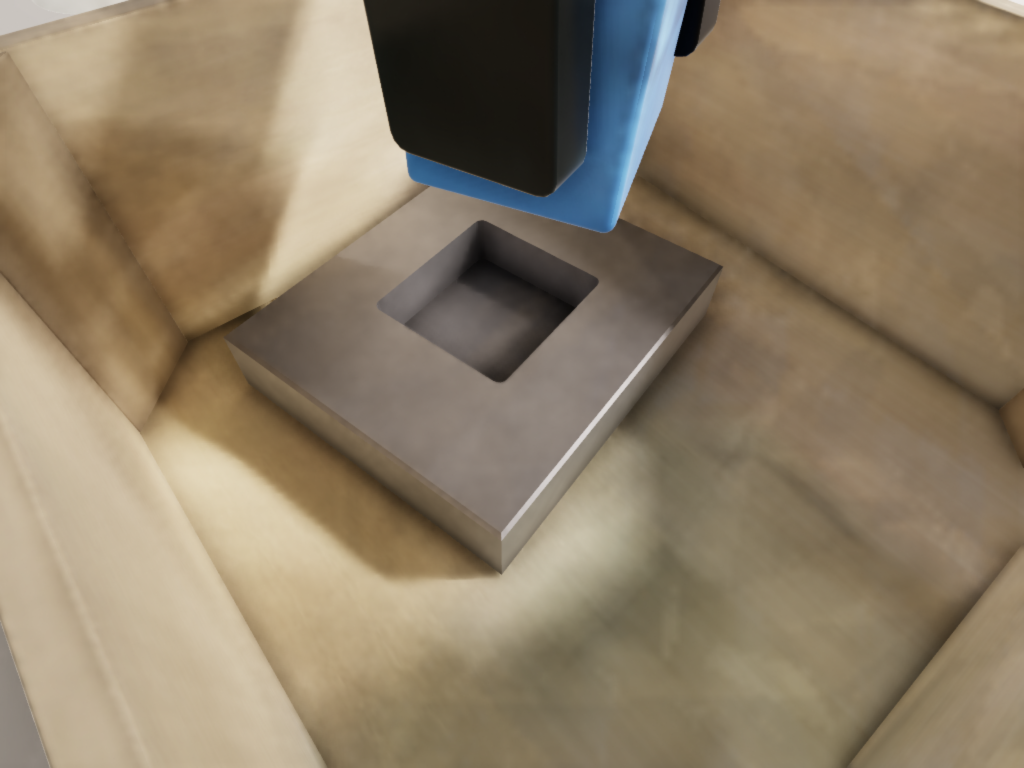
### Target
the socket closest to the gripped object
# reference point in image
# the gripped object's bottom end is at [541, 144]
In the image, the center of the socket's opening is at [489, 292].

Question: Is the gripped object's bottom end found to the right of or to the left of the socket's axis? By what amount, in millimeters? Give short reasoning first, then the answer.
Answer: Lower end at [541, 144], socket at [489, 292]
Gap along the axis ≈ 30.6 mm
Pushed straight in, it lands at [533, 299]
Its miss has a component of 43.6 px right
Scale that way ≈ 5.6 px/mm
Offset = 43.6 / 5.6 = 7.8 mm
Final answer: right, 7.8 mm

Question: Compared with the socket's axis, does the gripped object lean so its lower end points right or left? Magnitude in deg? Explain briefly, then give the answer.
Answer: Lower end at [541, 144]
10 mm back along its center line: [547, 75]
If it were straight, that would be at [545, 73]
The difference has a component of 1.9 px right
At about 7.94 px/mm, that's 1.9 / 7.94 = 0.2 mm
Its top leans asin(0.2 / 10) = 1° that way, so its lower end points left
Final answer: left, 1 deg

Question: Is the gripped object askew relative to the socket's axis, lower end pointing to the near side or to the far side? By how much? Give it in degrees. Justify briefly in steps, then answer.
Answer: If it were straight, the gripped object would be seen about 57° from end-on
It's seen about 55° from end-on
Its top leans 57 - 55 = 2° to the near side, so its lower end points to the far side
Final answer: far side, 2 deg

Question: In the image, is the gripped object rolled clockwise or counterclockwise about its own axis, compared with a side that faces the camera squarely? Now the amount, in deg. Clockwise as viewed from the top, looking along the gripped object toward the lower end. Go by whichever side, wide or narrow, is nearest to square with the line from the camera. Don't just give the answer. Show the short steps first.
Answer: Across its lower end, its midline runs from [449, 121] to [638, 169]
Square to the camera, that would run from [442, 137] to [641, 152]
So it's rolled about 15° clockwise
Final answer: clockwise, 15 deg

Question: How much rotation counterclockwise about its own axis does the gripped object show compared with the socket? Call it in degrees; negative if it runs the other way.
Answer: +17

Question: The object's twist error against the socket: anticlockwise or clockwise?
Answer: The twist error is anticlockwise.

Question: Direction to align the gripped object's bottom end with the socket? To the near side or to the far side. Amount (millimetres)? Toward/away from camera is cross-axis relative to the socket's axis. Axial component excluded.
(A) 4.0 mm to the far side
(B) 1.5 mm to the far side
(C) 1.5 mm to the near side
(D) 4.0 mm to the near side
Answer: B

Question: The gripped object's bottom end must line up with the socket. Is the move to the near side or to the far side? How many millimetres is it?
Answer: far side, 1.5 mm
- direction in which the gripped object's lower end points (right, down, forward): [-0.03, 0.55, 0.83]
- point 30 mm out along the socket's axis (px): [485, 141]
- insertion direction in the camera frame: [-0.01, 0.59, 0.80]
